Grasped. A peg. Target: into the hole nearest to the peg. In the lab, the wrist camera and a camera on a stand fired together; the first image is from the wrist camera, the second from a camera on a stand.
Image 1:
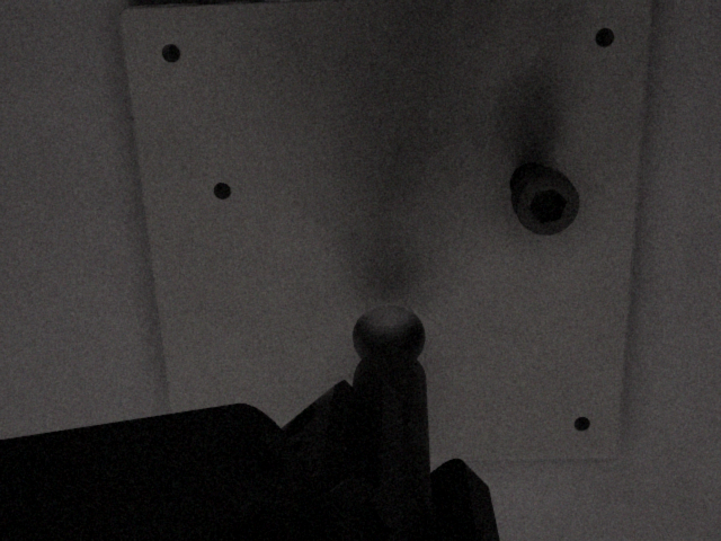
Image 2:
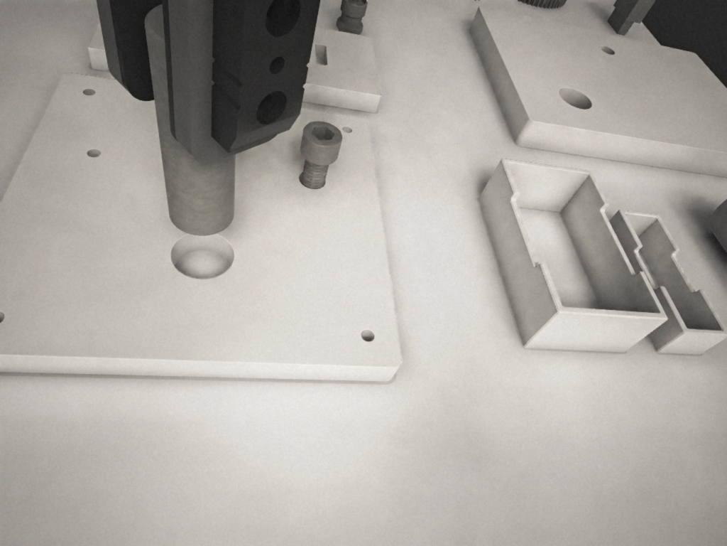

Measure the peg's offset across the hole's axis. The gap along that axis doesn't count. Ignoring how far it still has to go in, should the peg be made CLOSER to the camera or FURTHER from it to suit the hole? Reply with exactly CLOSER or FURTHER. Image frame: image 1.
CLOSER
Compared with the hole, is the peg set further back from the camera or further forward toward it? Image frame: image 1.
Further back
